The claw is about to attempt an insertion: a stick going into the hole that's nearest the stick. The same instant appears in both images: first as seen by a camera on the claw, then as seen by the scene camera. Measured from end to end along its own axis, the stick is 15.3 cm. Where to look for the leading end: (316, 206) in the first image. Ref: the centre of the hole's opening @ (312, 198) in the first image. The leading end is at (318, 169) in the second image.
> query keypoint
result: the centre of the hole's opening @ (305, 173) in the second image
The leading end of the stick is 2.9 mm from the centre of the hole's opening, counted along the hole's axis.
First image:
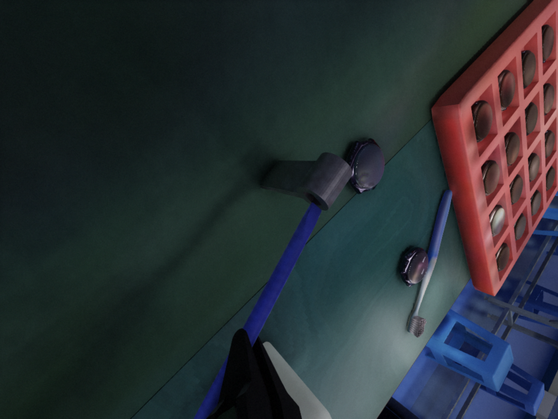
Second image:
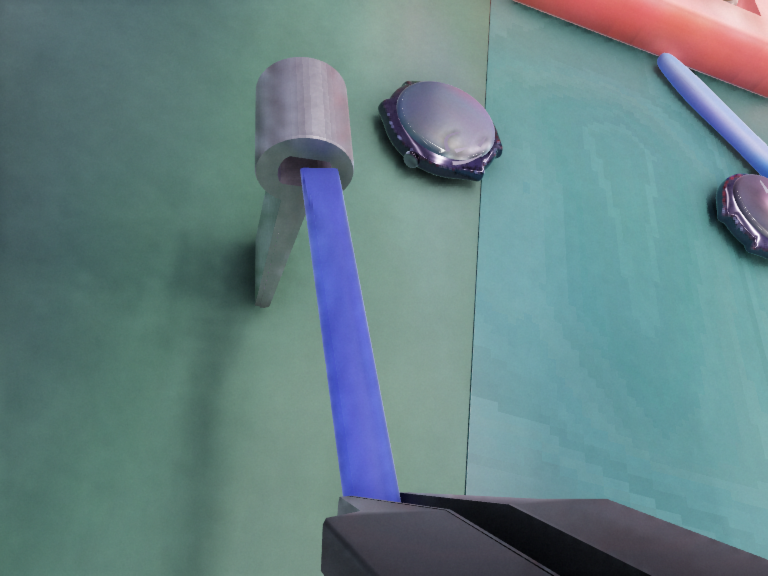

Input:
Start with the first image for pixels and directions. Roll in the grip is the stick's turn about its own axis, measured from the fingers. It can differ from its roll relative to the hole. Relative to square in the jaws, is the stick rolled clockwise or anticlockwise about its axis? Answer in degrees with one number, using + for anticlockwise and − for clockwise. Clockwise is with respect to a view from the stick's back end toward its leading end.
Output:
8
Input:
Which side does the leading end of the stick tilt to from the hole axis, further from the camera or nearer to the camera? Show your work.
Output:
If it were straight, the stick would be seen about 73° from end-on
It's seen about 67° from end-on
Its back end leans 73 - 67 = 6° nearer to the camera, so its leading end points further from the camera
Final answer: Further
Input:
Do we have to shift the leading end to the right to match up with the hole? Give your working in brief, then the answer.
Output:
Leading end at (316, 206), hole at (312, 198)
Gap along the axis ≈ 2.9 mm
Pushed straight in, it lands at (319, 202)
Its miss has a component of 8.0 px to the right
Scale that way ≈ 1.75 px/mm
Offset = 8.0 / 1.75 = 4.6 mm
Final answer: No
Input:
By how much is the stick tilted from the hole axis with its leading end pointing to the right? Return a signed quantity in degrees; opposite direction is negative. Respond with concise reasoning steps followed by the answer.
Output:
Leading end at (316, 206)
50 mm back along its center line: (274, 286)
If it were straight, that would be at (264, 280)
The difference has a component of 10.8 px to the right
At about 1.95 px/mm, that's 10.8 / 1.95 = 5.5 mm
Its back end leans asin(5.5 / 50) = 6° that way, so its leading end points to the left
Final answer: -6
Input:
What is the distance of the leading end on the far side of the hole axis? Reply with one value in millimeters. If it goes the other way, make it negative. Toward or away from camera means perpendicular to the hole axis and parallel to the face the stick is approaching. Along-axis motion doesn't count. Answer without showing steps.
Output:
-2.8
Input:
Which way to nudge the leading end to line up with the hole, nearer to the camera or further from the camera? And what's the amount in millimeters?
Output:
Further, 2.8 mm
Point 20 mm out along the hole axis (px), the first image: (292, 226)
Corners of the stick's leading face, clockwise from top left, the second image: (299, 166), (338, 166), (337, 171), (299, 171)
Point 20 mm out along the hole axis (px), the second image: (308, 244)
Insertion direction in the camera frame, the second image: [-0.10, -0.85, 0.52]
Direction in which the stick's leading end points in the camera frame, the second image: [-0.17, -0.77, 0.62]
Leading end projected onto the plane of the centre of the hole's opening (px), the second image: (318, 159)
